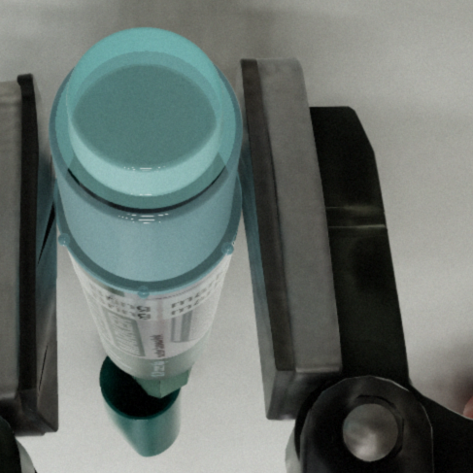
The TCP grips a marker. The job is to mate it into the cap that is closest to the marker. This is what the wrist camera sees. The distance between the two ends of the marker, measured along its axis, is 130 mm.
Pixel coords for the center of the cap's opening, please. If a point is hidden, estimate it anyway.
(140, 378)
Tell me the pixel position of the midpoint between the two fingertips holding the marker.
(140, 99)
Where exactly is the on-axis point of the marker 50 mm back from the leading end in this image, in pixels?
(153, 297)
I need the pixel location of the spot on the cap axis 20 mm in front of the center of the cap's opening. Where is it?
(138, 345)
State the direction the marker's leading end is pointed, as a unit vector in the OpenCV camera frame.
[0.04, 0.39, 0.92]
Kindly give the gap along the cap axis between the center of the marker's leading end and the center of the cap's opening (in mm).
20.3 mm
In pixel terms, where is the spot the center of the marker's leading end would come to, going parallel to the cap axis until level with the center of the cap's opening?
(157, 391)
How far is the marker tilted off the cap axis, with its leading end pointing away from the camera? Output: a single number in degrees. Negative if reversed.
9
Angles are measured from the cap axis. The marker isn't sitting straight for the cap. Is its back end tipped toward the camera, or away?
Toward
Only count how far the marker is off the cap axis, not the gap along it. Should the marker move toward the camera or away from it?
away
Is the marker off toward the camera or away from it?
toward
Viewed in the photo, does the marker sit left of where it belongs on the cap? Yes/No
No
